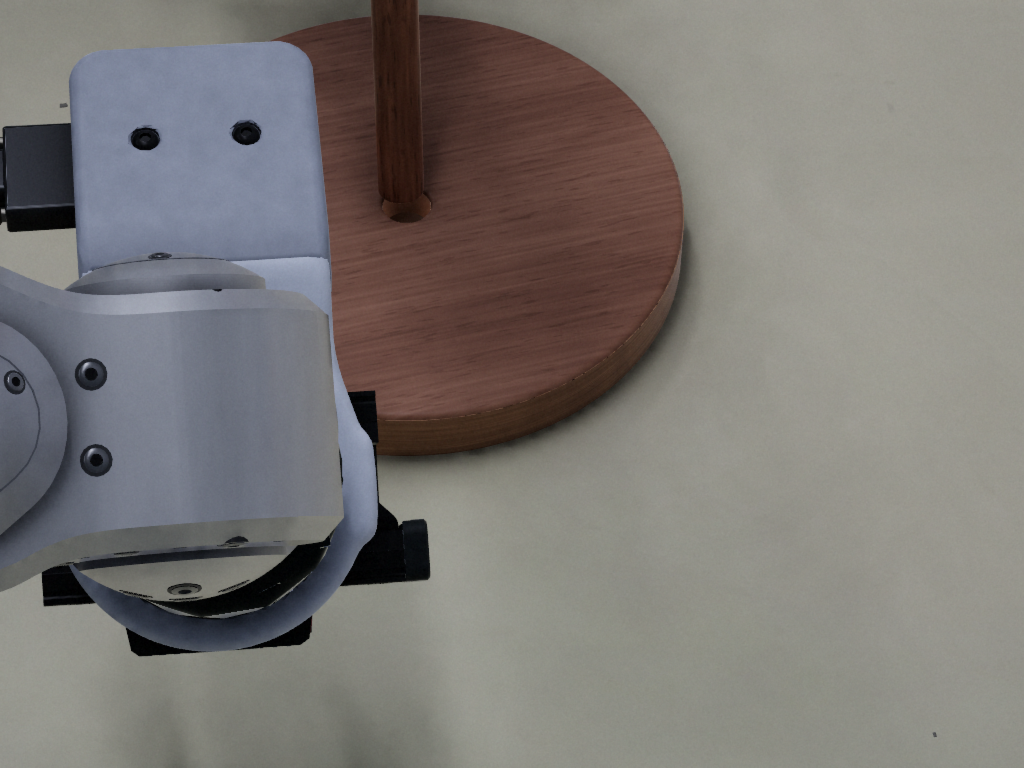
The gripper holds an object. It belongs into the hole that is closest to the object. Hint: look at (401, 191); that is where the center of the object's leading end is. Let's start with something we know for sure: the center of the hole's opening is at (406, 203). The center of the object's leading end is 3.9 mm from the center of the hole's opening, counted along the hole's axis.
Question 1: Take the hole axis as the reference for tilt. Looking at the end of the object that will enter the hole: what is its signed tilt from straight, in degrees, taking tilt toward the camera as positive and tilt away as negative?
10°

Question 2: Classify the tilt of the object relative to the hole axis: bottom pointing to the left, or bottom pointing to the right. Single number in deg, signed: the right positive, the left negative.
1
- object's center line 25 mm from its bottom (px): (398, 112)
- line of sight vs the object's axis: 54°
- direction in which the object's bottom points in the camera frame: [0.01, 0.77, 0.64]
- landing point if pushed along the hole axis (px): (401, 201)
